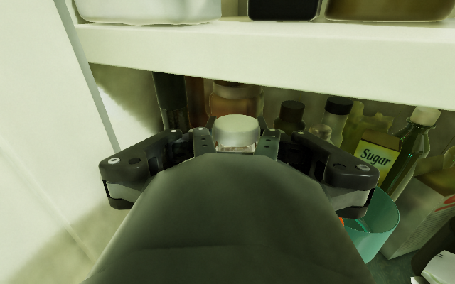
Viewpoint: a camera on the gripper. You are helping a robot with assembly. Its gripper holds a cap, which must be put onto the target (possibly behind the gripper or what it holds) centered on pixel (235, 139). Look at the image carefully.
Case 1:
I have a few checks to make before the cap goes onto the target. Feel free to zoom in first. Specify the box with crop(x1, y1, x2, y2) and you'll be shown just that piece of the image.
crop(190, 110, 290, 210)
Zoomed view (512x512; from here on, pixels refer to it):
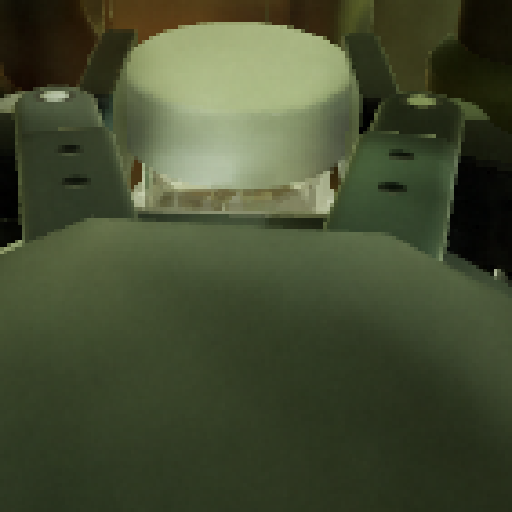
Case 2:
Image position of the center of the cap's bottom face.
(237, 133)
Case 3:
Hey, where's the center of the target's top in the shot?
(235, 151)
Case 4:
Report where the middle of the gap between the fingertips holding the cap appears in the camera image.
(238, 83)
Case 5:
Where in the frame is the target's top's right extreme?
(331, 153)
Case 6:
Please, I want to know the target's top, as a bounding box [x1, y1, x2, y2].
[140, 104, 330, 206]
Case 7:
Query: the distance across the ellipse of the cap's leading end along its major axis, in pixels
227 px
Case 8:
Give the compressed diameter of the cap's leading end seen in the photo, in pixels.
104 px
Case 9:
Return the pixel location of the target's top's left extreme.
(139, 149)
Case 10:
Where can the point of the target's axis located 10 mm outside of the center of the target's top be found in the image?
(236, 103)
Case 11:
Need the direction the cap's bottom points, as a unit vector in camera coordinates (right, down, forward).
[0.00, 0.88, 0.48]
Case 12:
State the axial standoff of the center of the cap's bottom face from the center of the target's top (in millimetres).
4.0 mm
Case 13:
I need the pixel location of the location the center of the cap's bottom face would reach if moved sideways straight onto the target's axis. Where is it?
(235, 132)
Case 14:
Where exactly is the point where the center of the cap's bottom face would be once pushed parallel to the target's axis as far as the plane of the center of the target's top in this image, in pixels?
(236, 152)
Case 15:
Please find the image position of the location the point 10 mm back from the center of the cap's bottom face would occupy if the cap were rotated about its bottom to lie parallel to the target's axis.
(238, 84)
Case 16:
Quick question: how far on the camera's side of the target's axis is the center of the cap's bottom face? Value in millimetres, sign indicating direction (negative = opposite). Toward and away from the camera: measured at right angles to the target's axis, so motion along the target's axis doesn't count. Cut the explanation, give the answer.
0.2
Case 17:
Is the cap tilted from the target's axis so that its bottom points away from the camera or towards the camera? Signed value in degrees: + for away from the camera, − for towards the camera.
-4.5
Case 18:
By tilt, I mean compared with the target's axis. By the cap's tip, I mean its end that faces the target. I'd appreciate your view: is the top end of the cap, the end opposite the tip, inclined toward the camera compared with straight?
No
